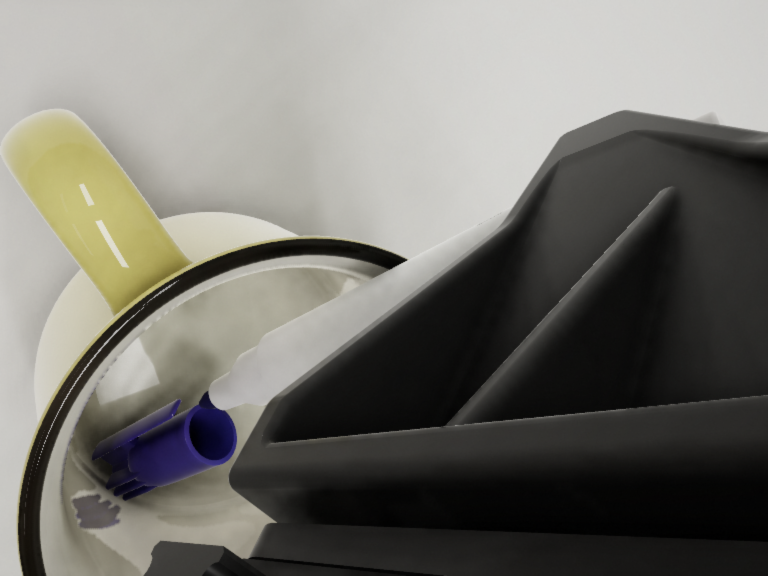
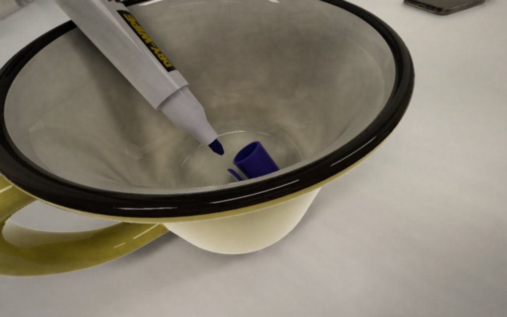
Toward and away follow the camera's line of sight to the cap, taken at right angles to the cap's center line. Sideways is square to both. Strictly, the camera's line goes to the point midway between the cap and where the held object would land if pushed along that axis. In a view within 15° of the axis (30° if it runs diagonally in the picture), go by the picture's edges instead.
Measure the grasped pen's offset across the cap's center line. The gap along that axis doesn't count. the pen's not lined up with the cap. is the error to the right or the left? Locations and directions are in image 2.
to the left
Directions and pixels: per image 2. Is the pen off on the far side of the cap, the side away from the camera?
No
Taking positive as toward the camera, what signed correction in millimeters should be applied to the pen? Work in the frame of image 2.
-3.3 mm
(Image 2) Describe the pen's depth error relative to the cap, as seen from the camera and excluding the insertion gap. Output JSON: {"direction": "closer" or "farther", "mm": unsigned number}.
{"direction": "closer", "mm": 3.3}
